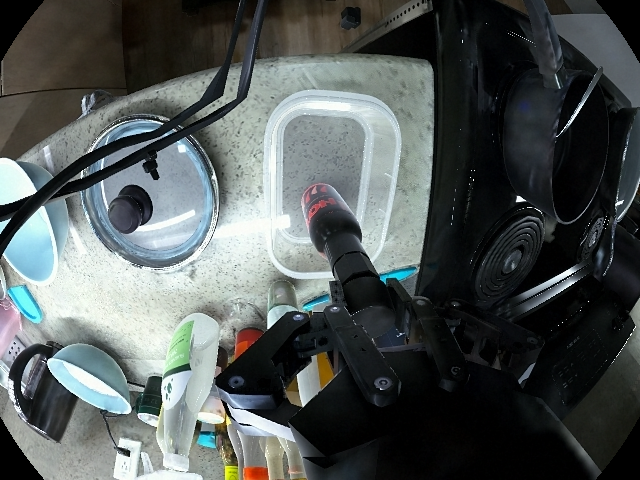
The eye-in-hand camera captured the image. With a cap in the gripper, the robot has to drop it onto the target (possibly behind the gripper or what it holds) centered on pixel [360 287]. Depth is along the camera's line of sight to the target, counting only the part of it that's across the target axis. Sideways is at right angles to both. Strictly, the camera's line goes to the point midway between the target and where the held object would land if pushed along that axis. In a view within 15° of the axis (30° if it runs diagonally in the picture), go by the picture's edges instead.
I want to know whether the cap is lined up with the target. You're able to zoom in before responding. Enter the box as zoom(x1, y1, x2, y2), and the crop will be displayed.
zoom(300, 260, 400, 360)
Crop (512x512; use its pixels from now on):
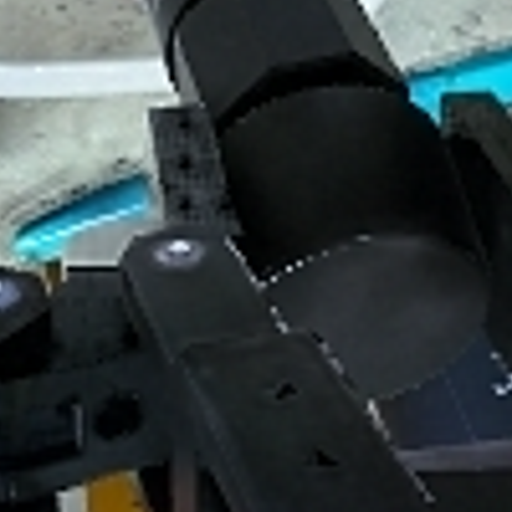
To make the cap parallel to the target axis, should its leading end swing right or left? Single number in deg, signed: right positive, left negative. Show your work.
Leading end at (321, 182)
20 mm back along its center line: (349, 295)
If it were straight, that would be at (369, 290)
The difference has a component of 20.3 px left
At about 8.3 px/mm, that's 20.3 / 8.3 = 2.4 mm
Its back end leans asin(2.4 / 20) = 7° that way, so its leading end points right
Answer: -7
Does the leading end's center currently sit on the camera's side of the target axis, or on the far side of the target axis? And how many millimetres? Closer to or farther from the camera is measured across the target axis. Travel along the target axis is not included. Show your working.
Leading end at (321, 182), target at (311, 140)
Gap along the axis ≈ 3.3 mm
Pushed straight on, it lands at (314, 166)
Its miss has a component of 24.9 px away from the camera
Scale that way ≈ 5.27 px/mm
Offset = 24.9 / 5.27 = 4.7 mm
Answer: Far side, 4.7 mm
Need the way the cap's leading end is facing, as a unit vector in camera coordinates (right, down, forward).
[-0.04, -0.52, 0.86]
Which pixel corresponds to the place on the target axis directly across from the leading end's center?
(318, 156)
